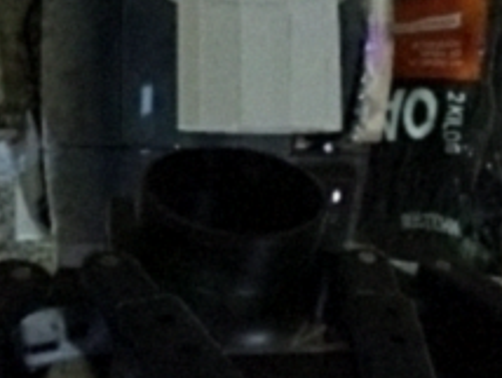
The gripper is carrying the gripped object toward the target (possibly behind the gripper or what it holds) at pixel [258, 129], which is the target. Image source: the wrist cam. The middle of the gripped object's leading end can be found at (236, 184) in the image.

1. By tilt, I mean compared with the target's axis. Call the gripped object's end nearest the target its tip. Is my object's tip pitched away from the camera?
No.
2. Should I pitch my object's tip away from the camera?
Yes.
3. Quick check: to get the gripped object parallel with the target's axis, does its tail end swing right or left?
Right
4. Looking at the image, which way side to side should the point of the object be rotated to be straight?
Left
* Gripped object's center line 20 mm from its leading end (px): (225, 252)
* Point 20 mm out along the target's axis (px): (256, 209)
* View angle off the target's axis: 87 degrees
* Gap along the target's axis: 13.4 mm
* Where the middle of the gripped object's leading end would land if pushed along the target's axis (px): (237, 128)
